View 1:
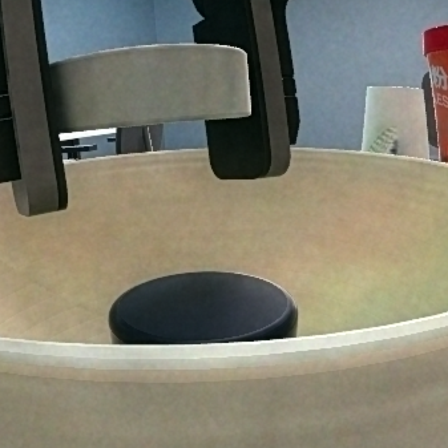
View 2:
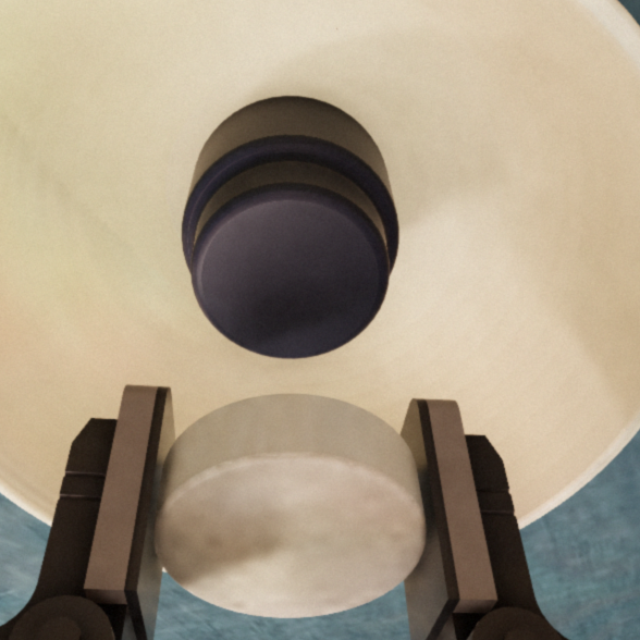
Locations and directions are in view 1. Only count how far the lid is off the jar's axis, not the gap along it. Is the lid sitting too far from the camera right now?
Yes

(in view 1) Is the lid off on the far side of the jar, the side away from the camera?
Yes

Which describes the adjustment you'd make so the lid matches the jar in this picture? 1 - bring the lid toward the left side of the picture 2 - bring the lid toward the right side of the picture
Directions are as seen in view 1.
2

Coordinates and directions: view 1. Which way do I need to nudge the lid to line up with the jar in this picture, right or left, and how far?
Right, 8.1 mm
